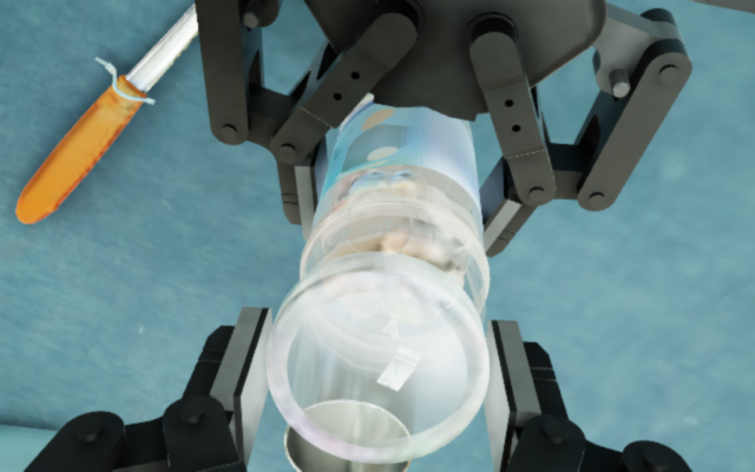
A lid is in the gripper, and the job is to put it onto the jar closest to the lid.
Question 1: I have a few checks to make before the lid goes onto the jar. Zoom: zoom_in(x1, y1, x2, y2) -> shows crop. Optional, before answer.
zoom_in(180, 72, 580, 472)
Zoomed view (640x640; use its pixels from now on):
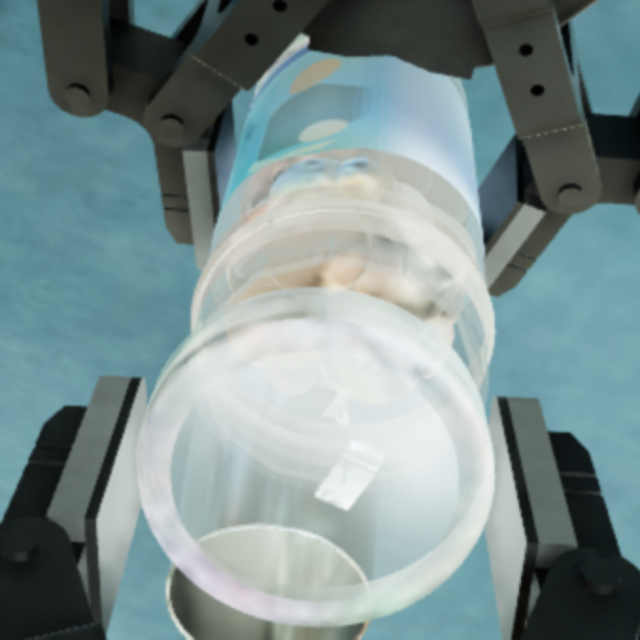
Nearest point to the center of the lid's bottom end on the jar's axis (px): (329, 432)
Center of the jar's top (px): (333, 379)
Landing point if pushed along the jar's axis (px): (321, 391)
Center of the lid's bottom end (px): (316, 445)
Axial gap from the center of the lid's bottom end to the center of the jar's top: 14.3 mm
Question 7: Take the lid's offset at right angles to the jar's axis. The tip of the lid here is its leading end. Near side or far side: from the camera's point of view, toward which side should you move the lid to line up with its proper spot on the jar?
Near side
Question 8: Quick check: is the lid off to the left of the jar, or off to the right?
It's off to the left.
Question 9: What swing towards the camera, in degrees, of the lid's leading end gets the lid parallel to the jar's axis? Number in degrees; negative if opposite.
10
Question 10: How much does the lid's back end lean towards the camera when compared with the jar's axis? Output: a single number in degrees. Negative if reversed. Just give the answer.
10
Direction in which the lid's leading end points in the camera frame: [0.04, -0.36, 0.93]
